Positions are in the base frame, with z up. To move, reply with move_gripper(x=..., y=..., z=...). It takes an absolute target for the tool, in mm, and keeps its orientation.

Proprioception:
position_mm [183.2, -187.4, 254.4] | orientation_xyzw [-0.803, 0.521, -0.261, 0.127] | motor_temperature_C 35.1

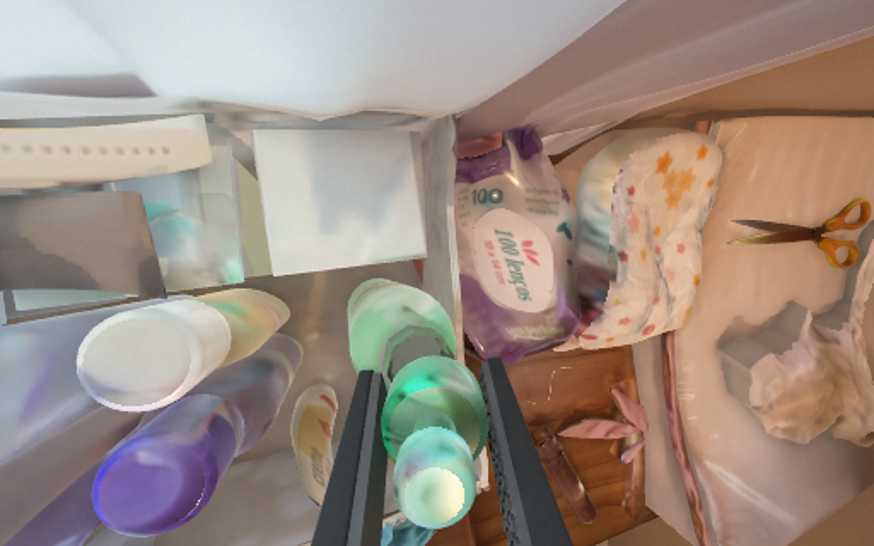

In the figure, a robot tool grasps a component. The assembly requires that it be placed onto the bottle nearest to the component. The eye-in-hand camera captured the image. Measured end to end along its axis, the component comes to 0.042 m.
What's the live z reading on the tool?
254.4
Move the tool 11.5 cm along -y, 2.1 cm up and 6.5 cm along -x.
move_gripper(x=118.2, y=-302.4, z=275.4)
